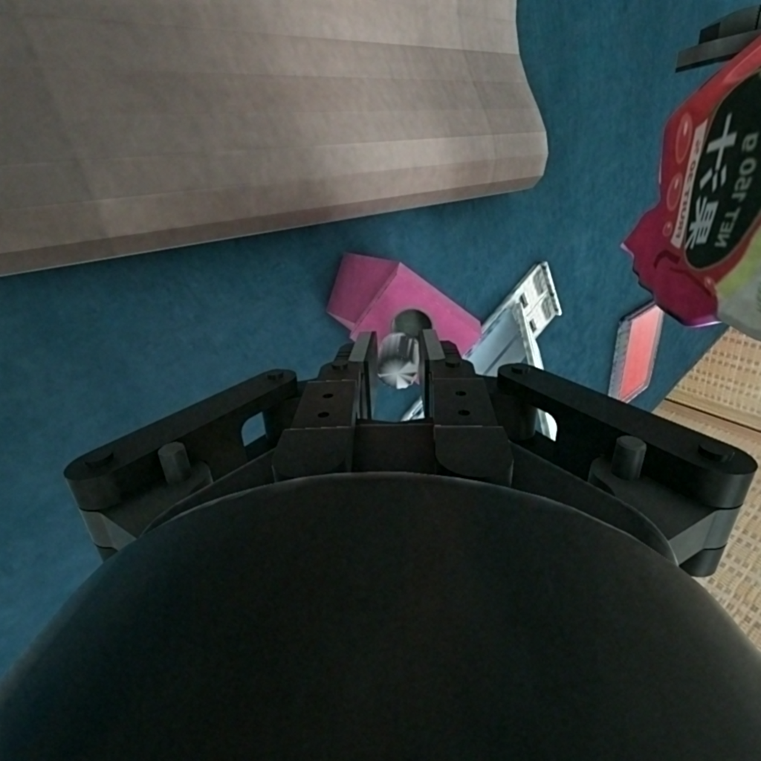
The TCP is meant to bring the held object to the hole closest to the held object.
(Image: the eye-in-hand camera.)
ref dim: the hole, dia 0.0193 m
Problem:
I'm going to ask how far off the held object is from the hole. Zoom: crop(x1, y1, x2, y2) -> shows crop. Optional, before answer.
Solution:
crop(340, 270, 470, 400)
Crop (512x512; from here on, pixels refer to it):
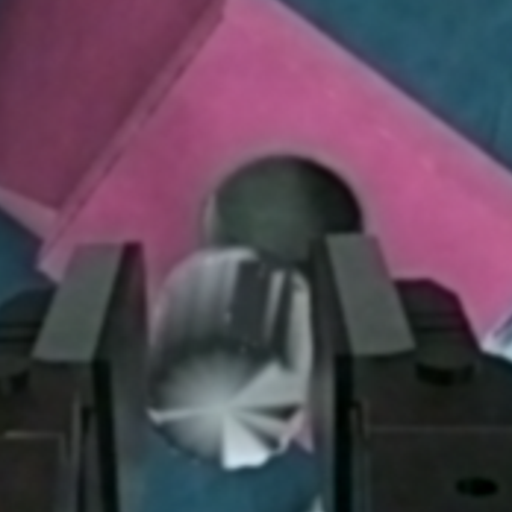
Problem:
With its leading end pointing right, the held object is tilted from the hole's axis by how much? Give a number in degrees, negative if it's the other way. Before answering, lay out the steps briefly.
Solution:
Leading end at (237, 315)
10 mm back along its center line: (230, 364)
If it were straight, that would be at (228, 362)
The difference has a component of 1.7 px right
At about 9.99 px/mm, that's 1.7 / 9.99 = 0.2 mm
Its rear end leans asin(0.2 / 10) = 1° that way, so its leading end points left
=> -1
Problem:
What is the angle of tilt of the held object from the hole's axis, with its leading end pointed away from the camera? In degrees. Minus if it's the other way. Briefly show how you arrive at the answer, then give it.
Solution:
If it were straight, the held object would be seen about 29° from end-on
It's seen about 30° from end-on
Its rear end leans 30 - 29 = 1° away from the camera, so its leading end points towards the camera
=> -1
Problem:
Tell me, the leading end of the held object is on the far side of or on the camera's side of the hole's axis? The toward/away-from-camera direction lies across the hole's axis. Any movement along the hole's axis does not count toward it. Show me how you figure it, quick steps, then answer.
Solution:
Leading end at (237, 315), hole at (283, 229)
Gap along the axis ≈ 28.2 mm
Pushed straight in, it lands at (259, 205)
Its miss has a component of 19.3 px towards the camera
Scale that way ≈ 7.55 px/mm
Offset = 19.3 / 7.55 = 2.6 mm
=> camera's side
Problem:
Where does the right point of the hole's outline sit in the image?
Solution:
(362, 242)
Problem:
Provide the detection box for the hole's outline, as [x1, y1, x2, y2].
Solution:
[205, 155, 363, 299]
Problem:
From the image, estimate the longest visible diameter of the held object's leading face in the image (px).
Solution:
161 px
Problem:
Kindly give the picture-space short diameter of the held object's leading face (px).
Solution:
139 px
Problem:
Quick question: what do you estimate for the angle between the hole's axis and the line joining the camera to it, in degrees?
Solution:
25°
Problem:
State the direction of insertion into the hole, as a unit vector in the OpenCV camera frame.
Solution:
[0.13, -0.54, 0.83]
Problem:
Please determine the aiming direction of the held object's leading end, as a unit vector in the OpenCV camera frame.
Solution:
[0.12, -0.56, 0.82]
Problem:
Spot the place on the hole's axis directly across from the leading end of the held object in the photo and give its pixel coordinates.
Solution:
(266, 341)
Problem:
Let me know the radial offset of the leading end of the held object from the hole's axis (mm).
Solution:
4.3 mm
